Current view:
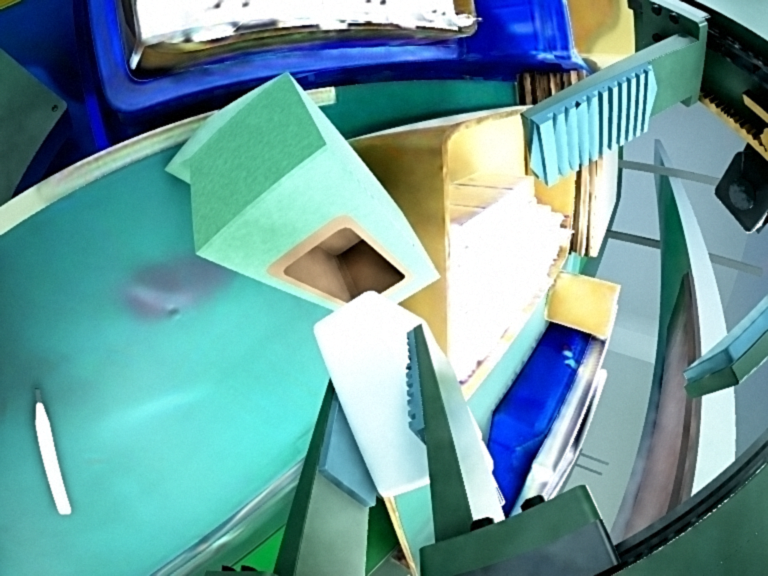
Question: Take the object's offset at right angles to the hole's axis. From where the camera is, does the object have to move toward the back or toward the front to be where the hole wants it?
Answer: front

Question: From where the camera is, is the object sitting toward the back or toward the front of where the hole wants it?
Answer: back
